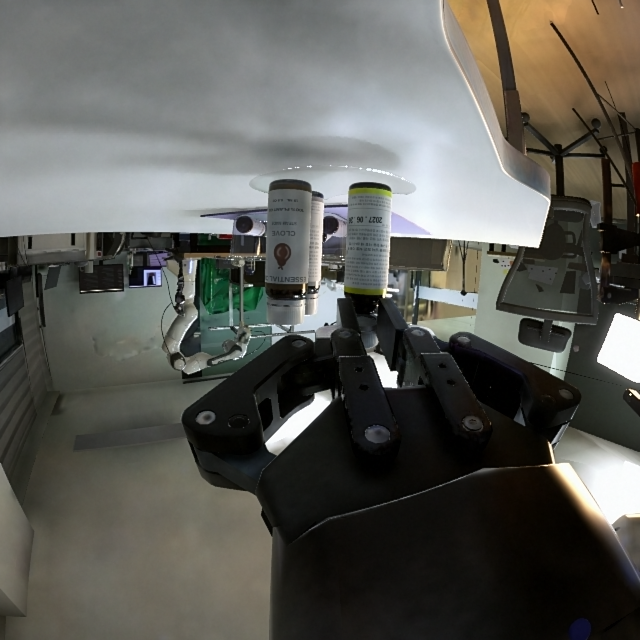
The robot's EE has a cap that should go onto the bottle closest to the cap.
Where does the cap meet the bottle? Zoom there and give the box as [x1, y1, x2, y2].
[310, 280, 410, 380]
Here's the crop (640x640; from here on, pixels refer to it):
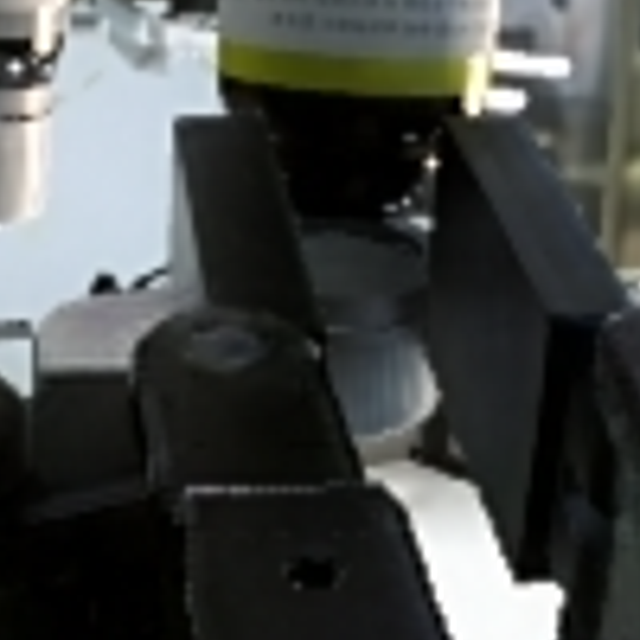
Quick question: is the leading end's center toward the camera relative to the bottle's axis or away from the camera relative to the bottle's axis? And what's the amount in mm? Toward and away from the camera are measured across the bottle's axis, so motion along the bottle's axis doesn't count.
Can't tell exactly from this view: probably between 9.0 mm toward and 6.0 mm away. A closer look or another angle would help.
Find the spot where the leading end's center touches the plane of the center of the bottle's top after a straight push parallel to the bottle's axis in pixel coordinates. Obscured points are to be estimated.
(333, 204)
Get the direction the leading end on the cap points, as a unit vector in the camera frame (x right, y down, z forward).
[0.01, -0.93, -0.38]
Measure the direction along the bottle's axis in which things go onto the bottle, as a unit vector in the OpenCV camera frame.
[0.04, -0.98, -0.20]
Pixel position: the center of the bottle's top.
(345, 203)
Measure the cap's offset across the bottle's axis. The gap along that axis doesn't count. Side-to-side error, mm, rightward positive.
-1.1 mm
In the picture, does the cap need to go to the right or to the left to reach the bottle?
It needs to go to the right.
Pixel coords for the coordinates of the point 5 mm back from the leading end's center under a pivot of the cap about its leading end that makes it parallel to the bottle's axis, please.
(326, 303)
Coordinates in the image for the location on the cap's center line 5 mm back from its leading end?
(326, 300)
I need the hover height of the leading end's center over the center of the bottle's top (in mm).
3.8 mm
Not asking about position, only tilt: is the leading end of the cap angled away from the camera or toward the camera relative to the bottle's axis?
Toward
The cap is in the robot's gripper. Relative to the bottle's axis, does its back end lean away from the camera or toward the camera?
Away
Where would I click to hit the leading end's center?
(330, 247)
